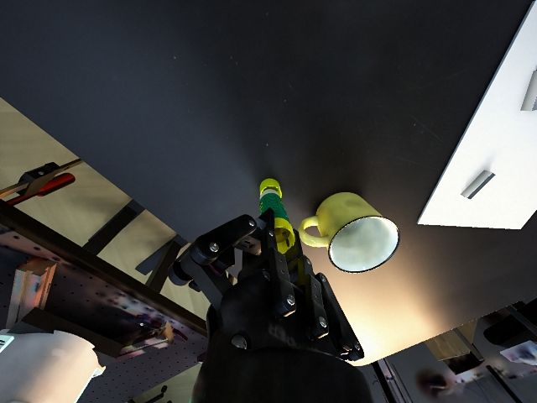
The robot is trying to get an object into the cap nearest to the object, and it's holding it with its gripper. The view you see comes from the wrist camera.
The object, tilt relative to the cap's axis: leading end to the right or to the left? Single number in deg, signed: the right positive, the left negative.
-1
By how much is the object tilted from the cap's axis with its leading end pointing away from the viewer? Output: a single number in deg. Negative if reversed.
6
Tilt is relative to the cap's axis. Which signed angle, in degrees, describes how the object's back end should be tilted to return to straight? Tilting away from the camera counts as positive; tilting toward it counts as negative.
+6°
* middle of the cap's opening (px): x=271, y=195
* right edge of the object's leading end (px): x=278, y=195
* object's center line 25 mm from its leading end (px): x=270, y=204
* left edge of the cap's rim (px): x=261, y=197
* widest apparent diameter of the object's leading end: 18 px
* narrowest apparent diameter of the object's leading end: 16 px
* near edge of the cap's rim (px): x=269, y=186
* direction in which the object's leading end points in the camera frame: [-0.07, -0.37, 0.93]
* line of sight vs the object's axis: 21 degrees
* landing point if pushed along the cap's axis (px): x=269, y=195
